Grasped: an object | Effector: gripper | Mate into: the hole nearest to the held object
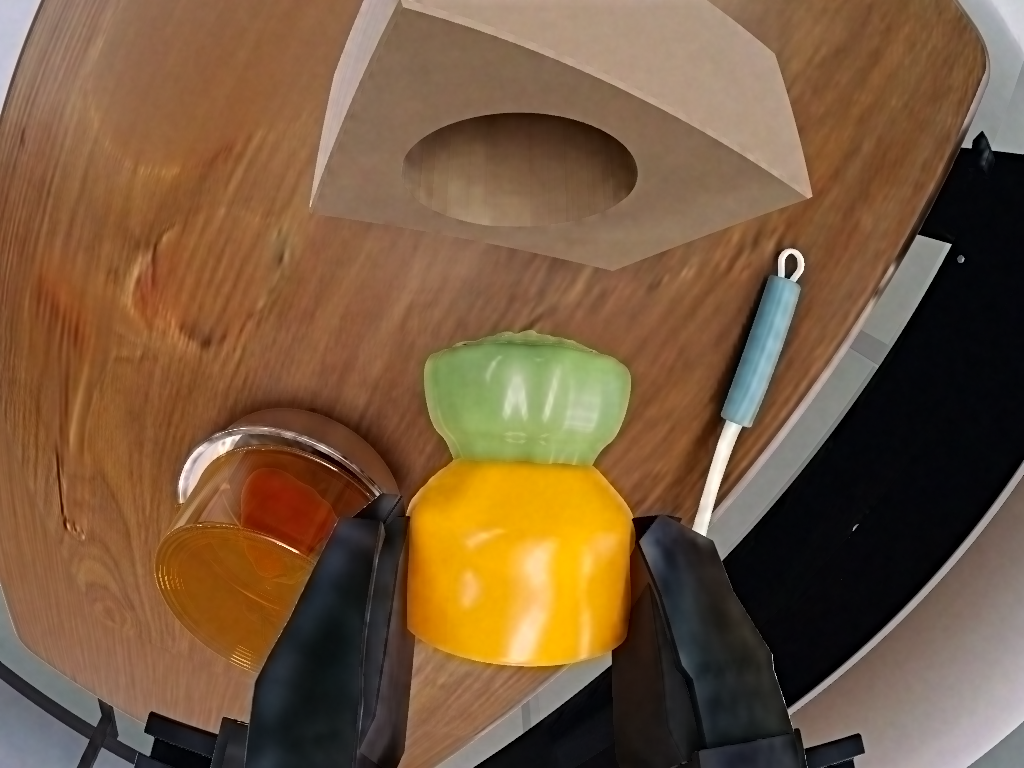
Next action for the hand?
Swing the object's rear end 3.9 deg right, pivoting on its leading end. Shift the object 2.4 mm left and 6.9 mm to the near side. Then guide it straight in.
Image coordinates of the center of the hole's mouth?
[519, 181]
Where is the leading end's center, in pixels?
[534, 337]
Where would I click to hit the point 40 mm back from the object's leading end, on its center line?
[515, 583]
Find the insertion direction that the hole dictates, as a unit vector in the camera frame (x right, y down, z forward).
[0.01, -1.00, 0.10]
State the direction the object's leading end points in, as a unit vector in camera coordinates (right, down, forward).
[0.07, -0.99, 0.11]
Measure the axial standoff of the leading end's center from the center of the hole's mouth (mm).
24.7 mm
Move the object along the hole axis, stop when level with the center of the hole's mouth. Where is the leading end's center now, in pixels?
[533, 200]
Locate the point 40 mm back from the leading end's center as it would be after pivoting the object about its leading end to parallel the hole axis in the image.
[532, 583]
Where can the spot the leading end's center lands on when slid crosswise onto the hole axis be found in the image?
[518, 328]
